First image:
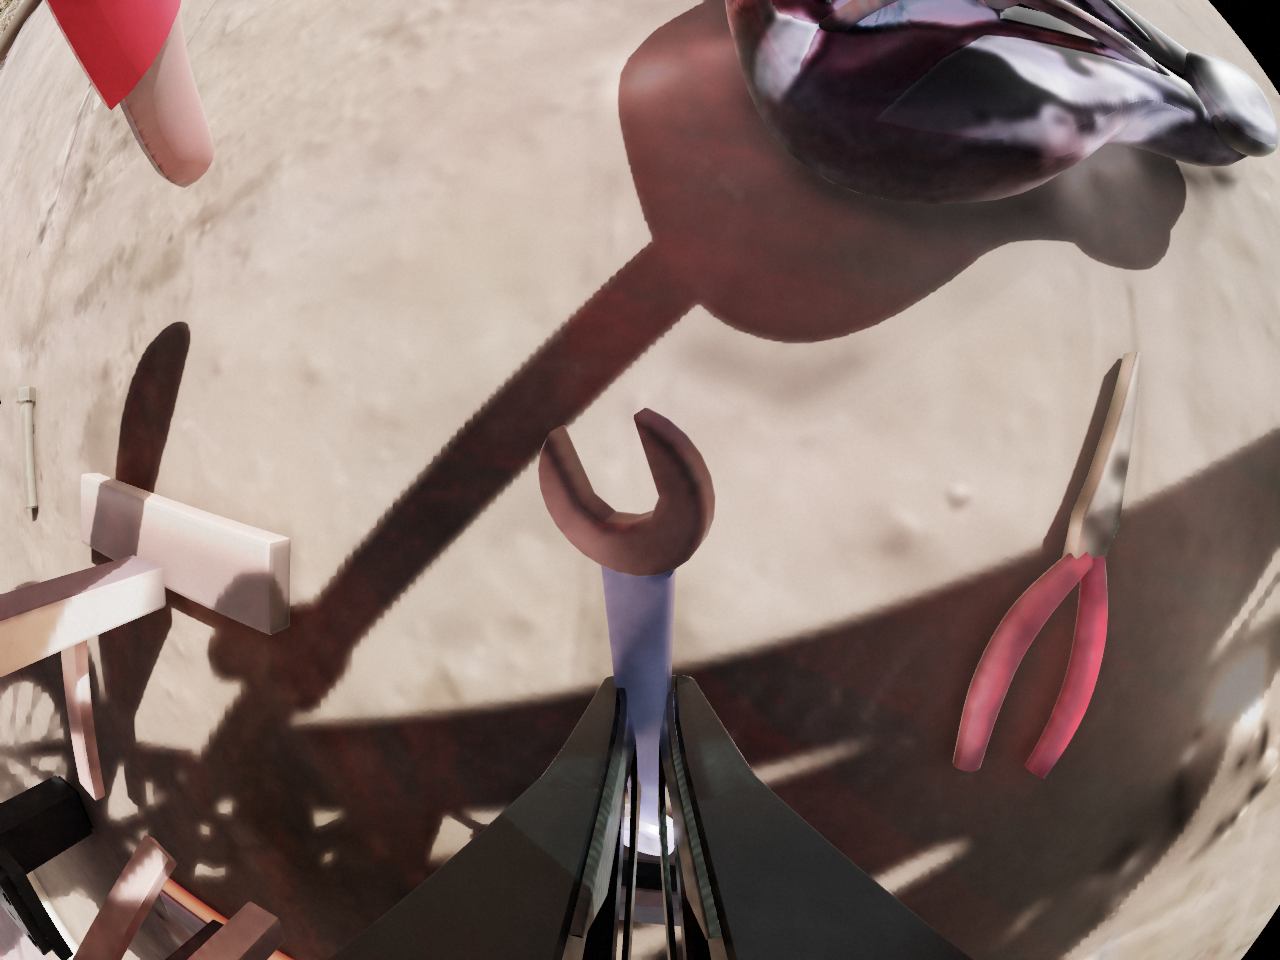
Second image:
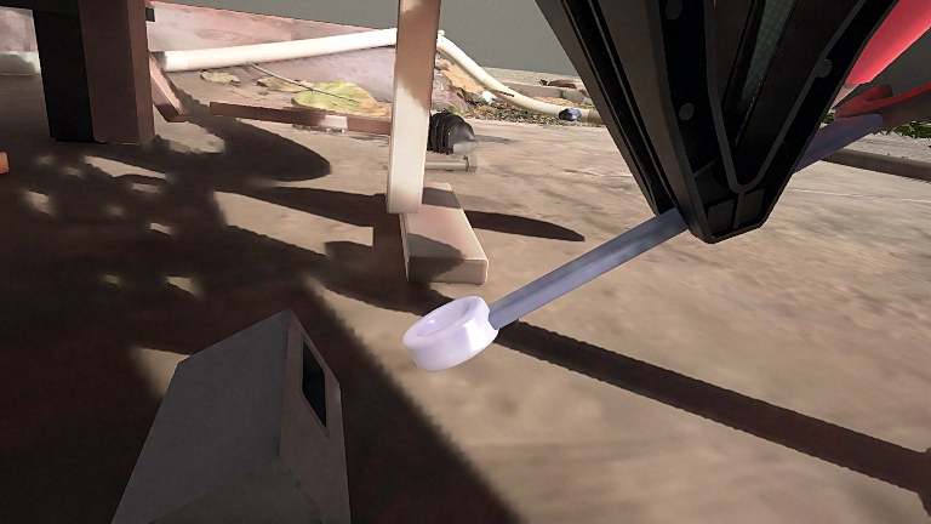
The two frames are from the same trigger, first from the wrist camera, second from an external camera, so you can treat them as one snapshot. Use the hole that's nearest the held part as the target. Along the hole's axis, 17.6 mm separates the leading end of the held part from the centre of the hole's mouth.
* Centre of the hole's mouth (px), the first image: (646, 875)
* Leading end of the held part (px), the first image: (645, 842)
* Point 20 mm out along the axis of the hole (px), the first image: (645, 854)
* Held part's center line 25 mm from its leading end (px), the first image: (643, 807)
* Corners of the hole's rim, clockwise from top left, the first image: (615, 858), (681, 866), (677, 892), (610, 884)
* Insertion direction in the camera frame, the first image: [0.02, 0.84, 0.54]
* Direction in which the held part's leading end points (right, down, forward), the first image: [0.03, 0.83, 0.55]
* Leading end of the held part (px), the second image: (409, 355)
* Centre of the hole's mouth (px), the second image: (314, 381)
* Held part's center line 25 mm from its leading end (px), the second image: (523, 294)
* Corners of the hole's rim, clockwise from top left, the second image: (303, 339), (324, 371), (326, 429), (302, 393)
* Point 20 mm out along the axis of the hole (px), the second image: (411, 332)
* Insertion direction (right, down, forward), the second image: [-0.89, 0.45, -0.07]
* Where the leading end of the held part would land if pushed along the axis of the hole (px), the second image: (325, 397)
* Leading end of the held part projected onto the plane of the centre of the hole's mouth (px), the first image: (646, 861)
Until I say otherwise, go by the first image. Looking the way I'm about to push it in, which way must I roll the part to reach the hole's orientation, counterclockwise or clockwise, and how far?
Counterclockwise, 13°.
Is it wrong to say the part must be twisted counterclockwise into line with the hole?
No
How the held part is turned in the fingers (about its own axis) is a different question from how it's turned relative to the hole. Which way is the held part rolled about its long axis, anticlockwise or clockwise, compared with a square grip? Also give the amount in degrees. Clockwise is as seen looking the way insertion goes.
Clockwise, 21 degrees
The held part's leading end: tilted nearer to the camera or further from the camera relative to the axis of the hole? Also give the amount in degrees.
Further, 1 degree
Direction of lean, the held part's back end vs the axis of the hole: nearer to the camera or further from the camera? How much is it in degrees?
Nearer, 1 degree
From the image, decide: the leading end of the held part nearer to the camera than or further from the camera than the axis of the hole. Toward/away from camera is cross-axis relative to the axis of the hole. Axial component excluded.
Further
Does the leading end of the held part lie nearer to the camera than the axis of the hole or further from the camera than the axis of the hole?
Further
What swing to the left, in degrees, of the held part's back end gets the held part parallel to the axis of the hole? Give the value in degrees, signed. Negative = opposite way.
-1
